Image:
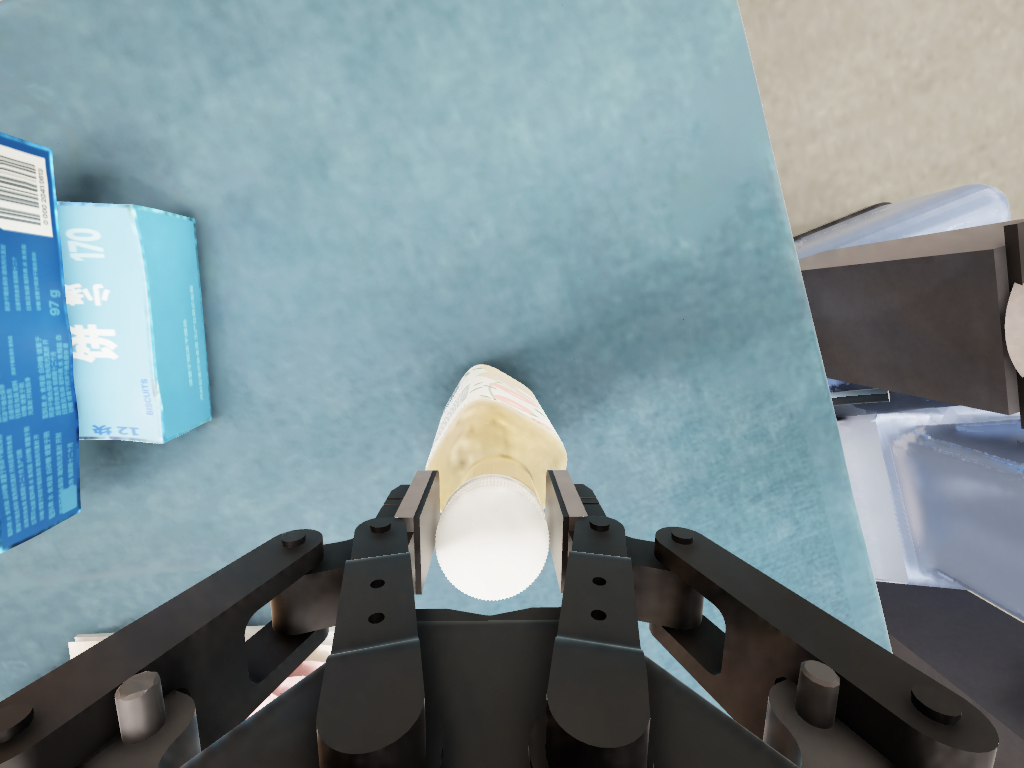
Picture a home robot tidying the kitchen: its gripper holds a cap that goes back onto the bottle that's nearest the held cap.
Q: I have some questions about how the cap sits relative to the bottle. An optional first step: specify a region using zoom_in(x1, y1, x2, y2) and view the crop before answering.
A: zoom_in(410, 410, 600, 600)
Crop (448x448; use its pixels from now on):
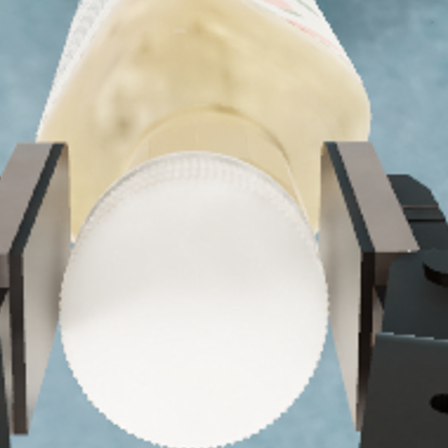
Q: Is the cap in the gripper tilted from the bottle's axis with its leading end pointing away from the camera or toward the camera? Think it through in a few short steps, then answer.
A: Leading end at (195, 278)
10 mm back along its center line: (194, 294)
If it were straight, that would be at (197, 312)
The difference has a component of 17.2 px toward the camera
At about 6.55 px/mm, that's 17.2 / 6.55 = 2.6 mm
Its back end leans asin(2.6 / 10) = 15° that way, so its leading end points away from the camera
Answer: away
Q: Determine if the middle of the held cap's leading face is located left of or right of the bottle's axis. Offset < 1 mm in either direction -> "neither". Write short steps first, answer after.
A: Leading end at (195, 278), bottle at (212, 249)
Gap along the axis ≈ 9.4 mm
Pushed straight on, it lands at (193, 249)
Its miss has a component of 19.1 px left
Scale that way ≈ 6.28 px/mm
Offset = 19.1 / 6.28 = 3.0 mm
Answer: left
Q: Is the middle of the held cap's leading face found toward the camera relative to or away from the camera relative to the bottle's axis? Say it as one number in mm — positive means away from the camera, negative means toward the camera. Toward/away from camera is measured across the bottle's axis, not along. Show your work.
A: Leading end at (195, 278), bottle at (212, 249)
Gap along the axis ≈ 9.4 mm
Pushed straight on, it lands at (193, 249)
Its miss has a component of 1.4 px toward the camera
Scale that way ≈ 5.85 px/mm
Offset = 1.4 / 5.85 = 0.2 mm
Answer: -0.2
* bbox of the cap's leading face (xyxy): [68, 150, 320, 408]
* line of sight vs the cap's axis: 13°
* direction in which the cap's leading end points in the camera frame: [-0.04, 0.09, 1.00]
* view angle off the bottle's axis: 26°
